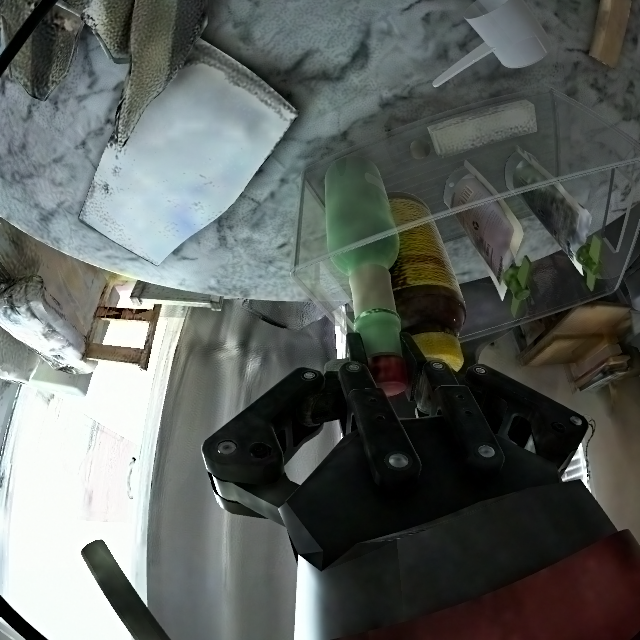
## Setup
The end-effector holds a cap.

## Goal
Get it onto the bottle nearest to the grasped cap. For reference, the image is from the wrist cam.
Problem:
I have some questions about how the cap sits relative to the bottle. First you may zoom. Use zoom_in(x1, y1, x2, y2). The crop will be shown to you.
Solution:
zoom_in(330, 310, 430, 410)
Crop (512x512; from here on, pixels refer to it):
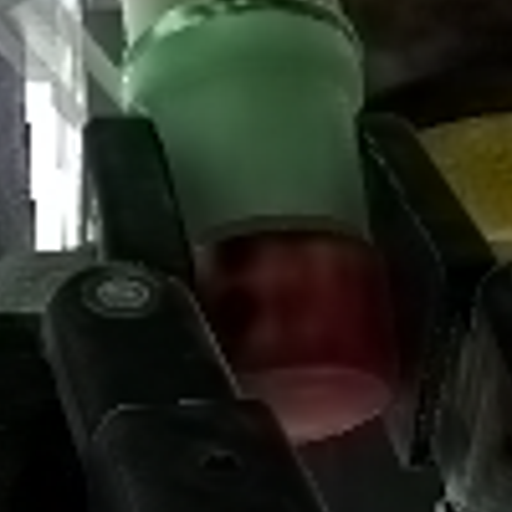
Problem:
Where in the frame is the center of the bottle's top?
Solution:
(266, 266)
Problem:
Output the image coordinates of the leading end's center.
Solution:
(266, 282)
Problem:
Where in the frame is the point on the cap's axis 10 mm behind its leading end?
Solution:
(277, 376)
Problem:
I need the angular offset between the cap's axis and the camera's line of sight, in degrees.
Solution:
65°
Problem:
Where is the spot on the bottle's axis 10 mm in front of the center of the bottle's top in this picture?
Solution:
(277, 357)
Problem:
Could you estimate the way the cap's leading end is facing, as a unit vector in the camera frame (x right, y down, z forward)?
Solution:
[-0.02, -0.83, 0.56]
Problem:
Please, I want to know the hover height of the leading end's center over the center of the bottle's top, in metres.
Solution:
0.0029 m
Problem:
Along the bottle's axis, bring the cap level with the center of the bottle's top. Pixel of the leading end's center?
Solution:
(263, 256)
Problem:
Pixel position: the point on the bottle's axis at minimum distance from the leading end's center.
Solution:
(269, 292)
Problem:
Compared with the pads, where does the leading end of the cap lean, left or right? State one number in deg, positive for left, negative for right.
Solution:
1
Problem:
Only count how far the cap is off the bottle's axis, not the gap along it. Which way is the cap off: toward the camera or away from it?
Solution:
Toward the camera, 2.4 mm.
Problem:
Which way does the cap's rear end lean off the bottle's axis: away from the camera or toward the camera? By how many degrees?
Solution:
Away, 1°
